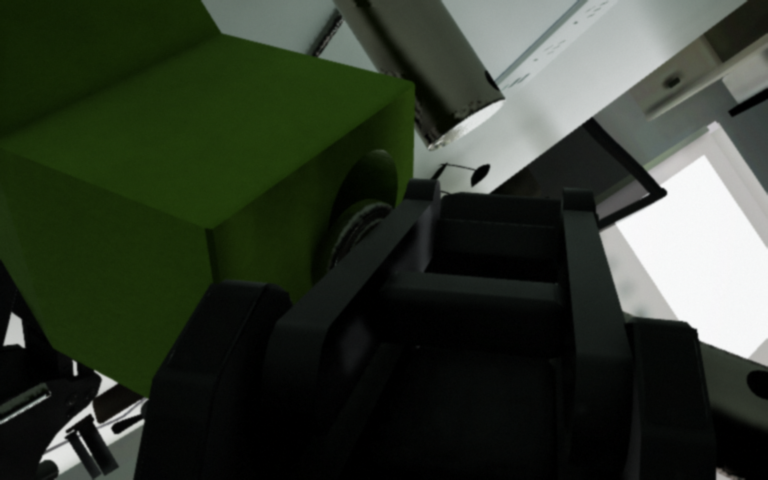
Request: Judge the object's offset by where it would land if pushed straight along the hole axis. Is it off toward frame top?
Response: No
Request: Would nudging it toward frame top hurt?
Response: No
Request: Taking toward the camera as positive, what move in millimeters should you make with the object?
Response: -1 mm
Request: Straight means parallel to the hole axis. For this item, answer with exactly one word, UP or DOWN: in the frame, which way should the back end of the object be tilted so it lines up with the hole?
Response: UP
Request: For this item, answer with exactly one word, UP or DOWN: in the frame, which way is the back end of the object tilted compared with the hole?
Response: DOWN
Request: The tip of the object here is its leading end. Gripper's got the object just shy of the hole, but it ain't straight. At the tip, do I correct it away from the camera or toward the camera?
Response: Toward
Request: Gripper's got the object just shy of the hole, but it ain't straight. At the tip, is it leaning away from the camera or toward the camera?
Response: Away
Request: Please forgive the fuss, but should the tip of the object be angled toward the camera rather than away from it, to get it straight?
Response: Yes
